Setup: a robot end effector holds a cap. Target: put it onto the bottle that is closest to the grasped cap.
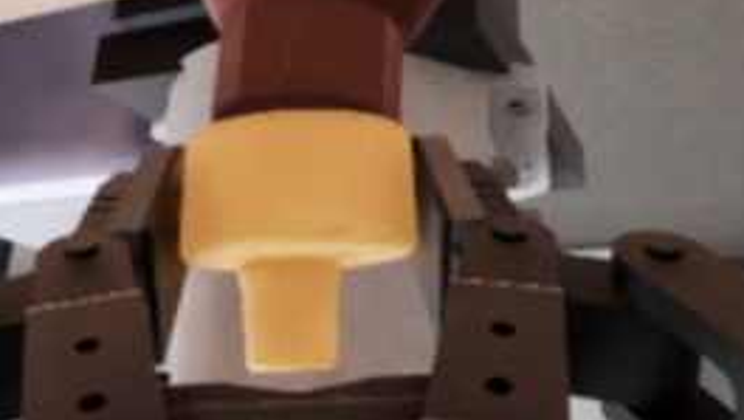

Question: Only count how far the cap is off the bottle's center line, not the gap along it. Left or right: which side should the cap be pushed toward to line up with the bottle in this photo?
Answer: right
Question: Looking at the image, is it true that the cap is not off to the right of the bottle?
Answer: Yes
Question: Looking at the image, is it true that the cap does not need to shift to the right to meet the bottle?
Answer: No
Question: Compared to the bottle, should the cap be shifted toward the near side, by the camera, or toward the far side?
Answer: Toward the far side, 3.4 mm.
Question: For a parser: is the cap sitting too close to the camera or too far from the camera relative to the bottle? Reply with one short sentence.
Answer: It is too close to the camera.
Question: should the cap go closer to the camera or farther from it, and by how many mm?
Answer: farther from the camera, 3.4 mm
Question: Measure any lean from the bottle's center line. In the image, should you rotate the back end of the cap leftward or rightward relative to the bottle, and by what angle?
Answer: Leftward, 6°
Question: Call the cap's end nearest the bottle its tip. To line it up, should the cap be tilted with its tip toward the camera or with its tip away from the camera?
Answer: Tilt it 5° with its tip away from the camera.
